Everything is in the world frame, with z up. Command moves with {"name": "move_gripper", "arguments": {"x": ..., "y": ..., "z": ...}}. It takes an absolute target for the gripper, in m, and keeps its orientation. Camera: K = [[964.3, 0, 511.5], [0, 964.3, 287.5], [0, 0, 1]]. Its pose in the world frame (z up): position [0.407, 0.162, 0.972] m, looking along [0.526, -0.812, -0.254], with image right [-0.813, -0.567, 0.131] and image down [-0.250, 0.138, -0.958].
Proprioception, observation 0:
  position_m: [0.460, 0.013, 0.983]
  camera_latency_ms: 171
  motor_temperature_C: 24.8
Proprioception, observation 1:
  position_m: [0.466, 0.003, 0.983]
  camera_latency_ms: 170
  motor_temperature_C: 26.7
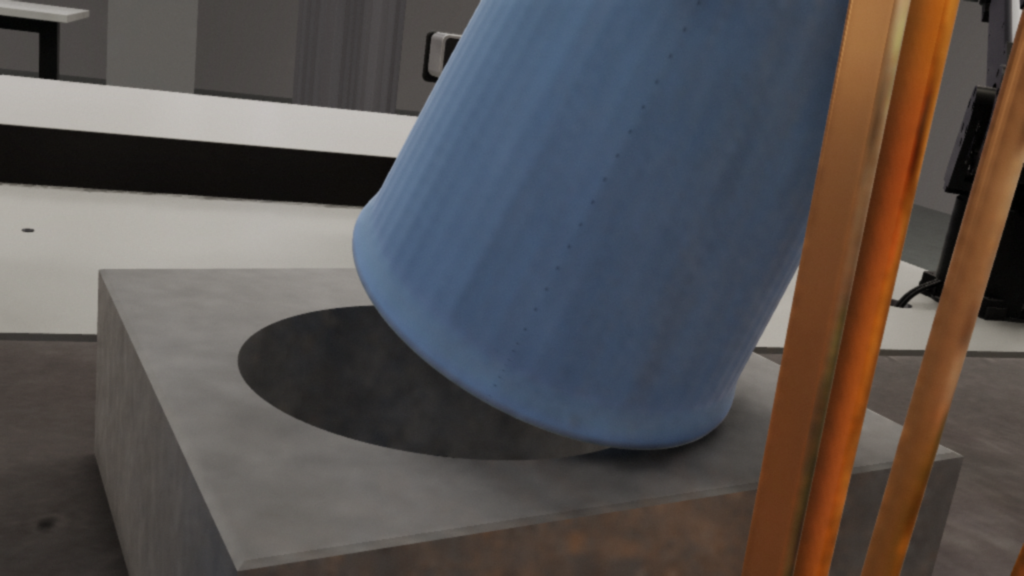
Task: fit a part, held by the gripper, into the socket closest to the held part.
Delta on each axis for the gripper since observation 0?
[0.006, -0.010, 0.000]
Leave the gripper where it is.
{"name": "move_gripper", "arguments": {"x": 0.466, "y": 0.003, "z": 0.983}}
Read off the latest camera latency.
170 ms
